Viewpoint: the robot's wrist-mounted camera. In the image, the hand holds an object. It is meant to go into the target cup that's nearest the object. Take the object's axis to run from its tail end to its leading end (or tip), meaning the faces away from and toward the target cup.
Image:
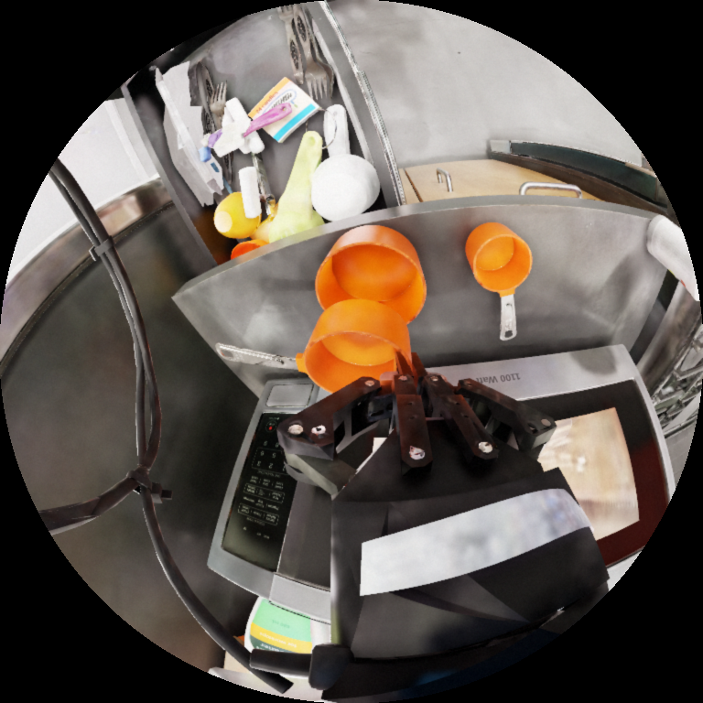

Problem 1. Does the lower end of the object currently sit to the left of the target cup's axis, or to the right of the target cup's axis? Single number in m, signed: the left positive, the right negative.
0.0008

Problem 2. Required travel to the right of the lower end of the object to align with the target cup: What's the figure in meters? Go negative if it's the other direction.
0.0008

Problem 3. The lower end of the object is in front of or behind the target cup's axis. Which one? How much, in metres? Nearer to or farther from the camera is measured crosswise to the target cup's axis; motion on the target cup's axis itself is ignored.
Behind, 0.0192 m
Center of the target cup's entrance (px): (369, 294)
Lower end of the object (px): (362, 335)
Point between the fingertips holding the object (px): (404, 363)
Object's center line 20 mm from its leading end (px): (359, 355)
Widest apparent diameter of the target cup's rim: 106 px
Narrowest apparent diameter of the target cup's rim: 86 px
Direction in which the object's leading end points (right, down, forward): [0.14, -0.74, 0.66]
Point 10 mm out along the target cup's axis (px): (368, 301)
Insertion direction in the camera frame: [0.14, -0.74, 0.65]
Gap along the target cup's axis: 0.0282 m
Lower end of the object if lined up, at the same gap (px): (366, 316)
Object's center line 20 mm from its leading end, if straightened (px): (359, 355)
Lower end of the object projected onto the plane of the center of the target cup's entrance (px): (366, 312)
